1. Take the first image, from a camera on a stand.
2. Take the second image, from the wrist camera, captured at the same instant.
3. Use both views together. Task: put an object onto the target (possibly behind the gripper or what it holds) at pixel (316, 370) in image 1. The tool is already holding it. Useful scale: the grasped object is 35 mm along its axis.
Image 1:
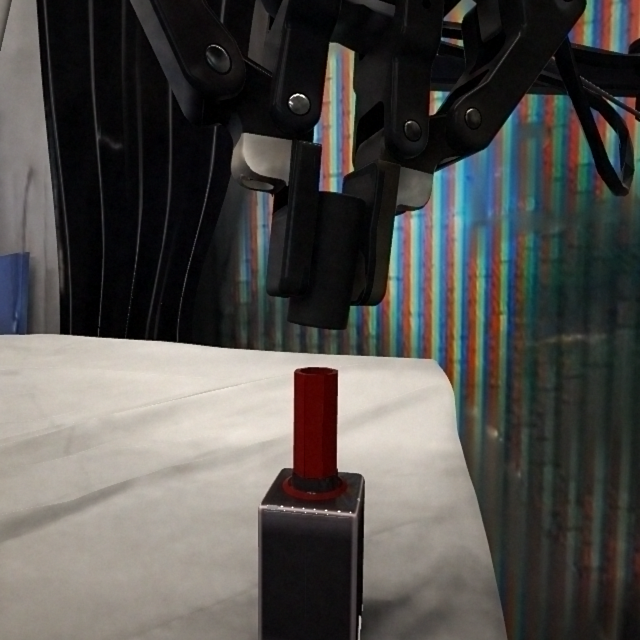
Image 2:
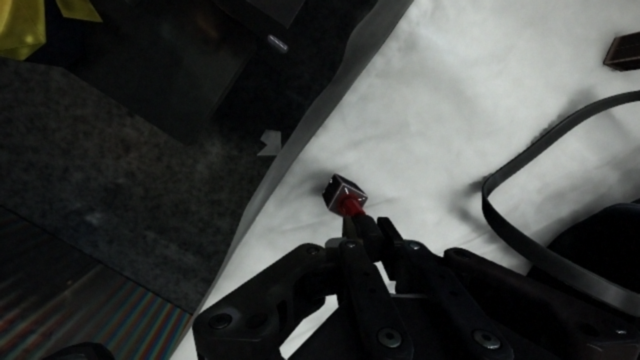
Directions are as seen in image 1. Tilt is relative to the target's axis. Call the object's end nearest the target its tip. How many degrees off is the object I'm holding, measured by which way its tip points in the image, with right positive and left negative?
-8.6°
